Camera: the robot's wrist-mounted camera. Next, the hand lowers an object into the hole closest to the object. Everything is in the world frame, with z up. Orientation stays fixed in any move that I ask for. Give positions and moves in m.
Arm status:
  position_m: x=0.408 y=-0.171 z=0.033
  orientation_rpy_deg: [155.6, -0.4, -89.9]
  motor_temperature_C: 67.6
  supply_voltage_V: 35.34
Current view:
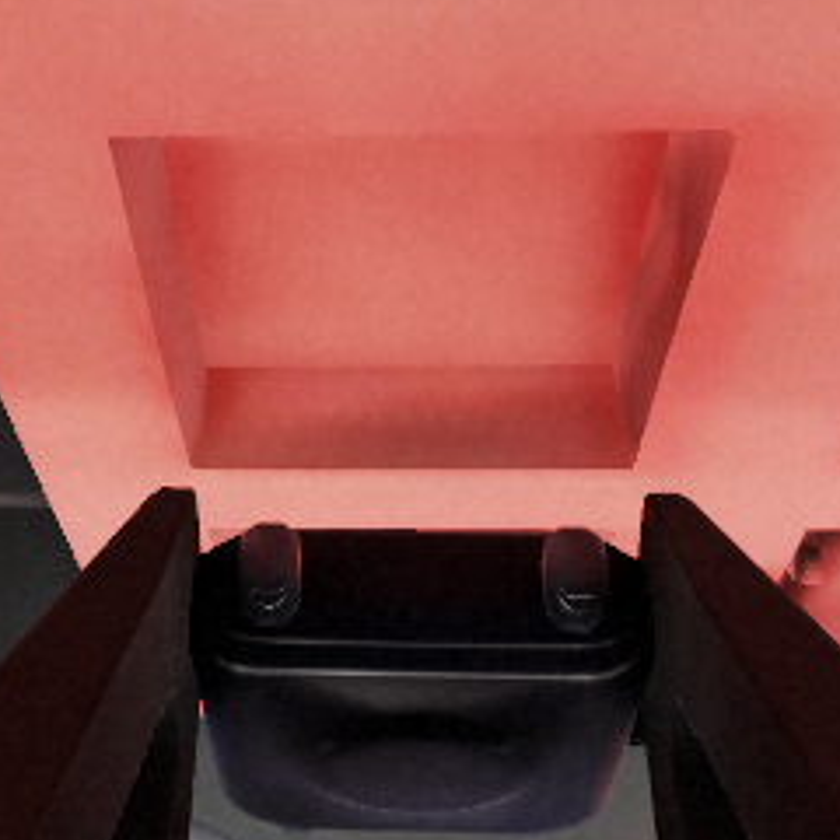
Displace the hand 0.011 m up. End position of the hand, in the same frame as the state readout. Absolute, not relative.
x=0.408 y=-0.171 z=0.044
